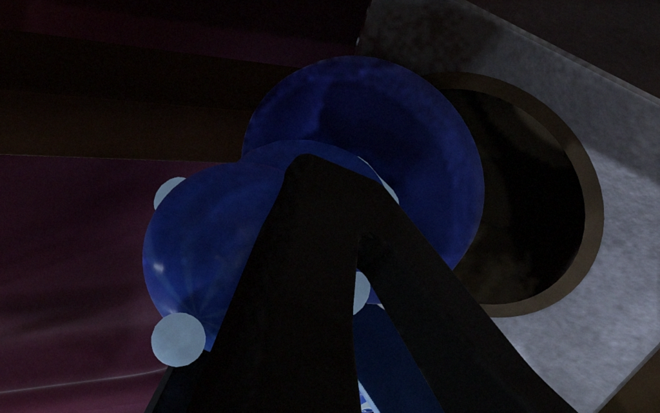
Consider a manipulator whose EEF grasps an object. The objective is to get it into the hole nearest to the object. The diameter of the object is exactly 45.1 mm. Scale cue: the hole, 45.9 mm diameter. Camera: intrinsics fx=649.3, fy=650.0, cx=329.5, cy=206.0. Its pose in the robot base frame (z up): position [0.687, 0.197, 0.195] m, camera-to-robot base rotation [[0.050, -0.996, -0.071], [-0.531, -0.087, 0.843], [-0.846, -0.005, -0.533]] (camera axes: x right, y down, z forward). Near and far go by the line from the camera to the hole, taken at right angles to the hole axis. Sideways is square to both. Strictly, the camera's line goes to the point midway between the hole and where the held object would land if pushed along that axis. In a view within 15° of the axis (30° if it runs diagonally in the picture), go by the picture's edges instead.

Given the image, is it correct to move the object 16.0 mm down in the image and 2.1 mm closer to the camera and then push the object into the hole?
Not yet. Tilt the object's tail end 8° farther from the camera, pivoting on its leading end. Then make that move, and guide it straight in.
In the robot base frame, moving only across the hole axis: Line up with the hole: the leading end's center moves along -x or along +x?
-x
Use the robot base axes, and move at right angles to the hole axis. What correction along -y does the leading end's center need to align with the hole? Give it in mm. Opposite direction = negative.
9.4
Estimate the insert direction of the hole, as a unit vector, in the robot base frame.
[0.39, 0.37, -0.84]
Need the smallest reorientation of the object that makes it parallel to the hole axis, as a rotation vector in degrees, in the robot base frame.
[-6, -2, -4]
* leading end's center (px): (362, 180)
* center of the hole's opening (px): (462, 203)
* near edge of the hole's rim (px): (548, 131)
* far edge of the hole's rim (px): (394, 259)
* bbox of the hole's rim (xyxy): [361, 89, 585, 304]
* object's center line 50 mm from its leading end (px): (193, 320)
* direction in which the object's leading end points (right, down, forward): [0.44, -0.37, 0.82]
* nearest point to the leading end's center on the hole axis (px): (429, 239)
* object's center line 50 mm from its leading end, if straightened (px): (164, 335)
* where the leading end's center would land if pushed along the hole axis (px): (400, 150)
